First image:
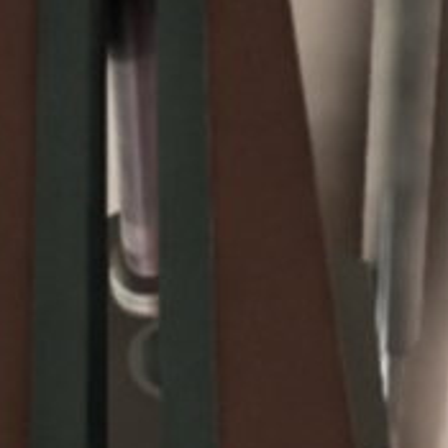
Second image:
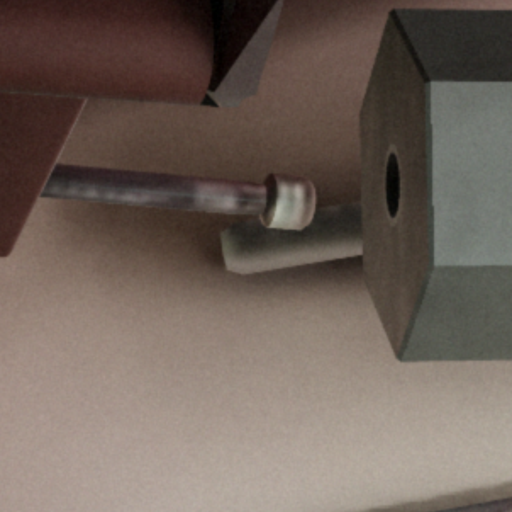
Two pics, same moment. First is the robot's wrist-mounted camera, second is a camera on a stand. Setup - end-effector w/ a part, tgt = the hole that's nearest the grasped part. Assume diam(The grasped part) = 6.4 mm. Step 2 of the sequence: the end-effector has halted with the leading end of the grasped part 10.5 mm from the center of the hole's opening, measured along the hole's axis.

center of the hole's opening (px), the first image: (181, 357)
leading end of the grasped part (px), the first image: (149, 289)
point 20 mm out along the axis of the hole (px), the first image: (177, 218)
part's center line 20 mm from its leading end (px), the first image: (142, 171)
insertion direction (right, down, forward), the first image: [-0.01, 0.64, 0.77]
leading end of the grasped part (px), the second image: (308, 203)
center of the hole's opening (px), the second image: (392, 185)
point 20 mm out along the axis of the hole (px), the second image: (226, 185)
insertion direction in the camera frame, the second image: [0.97, -0.02, 0.26]
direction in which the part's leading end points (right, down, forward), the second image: [0.92, 0.07, 0.39]
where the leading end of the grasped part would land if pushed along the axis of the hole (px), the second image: (395, 203)
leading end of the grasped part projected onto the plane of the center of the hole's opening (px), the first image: (152, 358)

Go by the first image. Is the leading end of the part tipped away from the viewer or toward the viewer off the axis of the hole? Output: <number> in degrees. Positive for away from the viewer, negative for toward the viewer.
9

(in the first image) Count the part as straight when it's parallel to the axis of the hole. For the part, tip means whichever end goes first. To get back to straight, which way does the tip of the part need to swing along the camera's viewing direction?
Toward the camera

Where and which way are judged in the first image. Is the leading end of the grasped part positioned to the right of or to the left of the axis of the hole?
left

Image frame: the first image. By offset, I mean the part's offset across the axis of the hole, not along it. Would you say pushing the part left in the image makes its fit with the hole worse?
Yes

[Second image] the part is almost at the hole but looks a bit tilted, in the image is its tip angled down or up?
its tip is angled down.

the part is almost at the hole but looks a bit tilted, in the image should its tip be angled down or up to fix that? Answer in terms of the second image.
its tip should be angled up.
